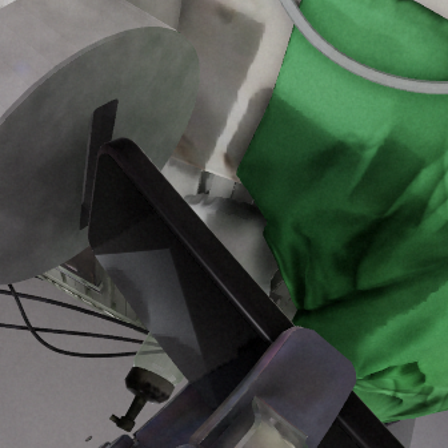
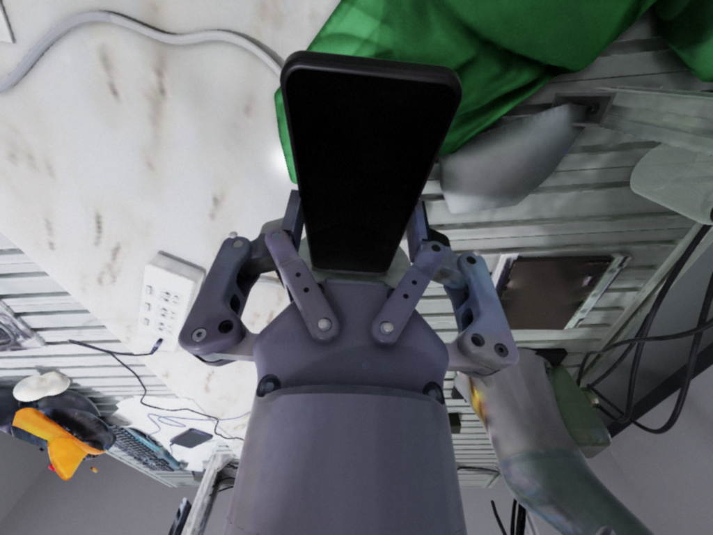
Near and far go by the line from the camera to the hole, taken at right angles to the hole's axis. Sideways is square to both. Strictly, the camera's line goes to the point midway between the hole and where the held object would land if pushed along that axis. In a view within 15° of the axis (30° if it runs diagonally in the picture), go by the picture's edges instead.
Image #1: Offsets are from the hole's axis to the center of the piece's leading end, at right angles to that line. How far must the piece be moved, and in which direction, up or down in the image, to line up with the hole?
4 mm up

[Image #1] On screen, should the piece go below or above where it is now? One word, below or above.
above

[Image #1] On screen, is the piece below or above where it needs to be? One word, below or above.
below

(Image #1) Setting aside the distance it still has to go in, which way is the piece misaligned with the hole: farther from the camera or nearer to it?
Nearer

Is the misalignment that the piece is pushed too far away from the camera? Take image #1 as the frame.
No

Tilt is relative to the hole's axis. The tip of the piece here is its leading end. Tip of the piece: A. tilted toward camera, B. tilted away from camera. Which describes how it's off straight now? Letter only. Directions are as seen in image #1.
B

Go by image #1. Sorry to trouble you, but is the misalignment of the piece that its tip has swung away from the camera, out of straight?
Yes

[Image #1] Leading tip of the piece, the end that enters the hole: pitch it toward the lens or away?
Toward the lens

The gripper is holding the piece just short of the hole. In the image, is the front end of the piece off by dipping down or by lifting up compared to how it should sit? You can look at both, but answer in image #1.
up
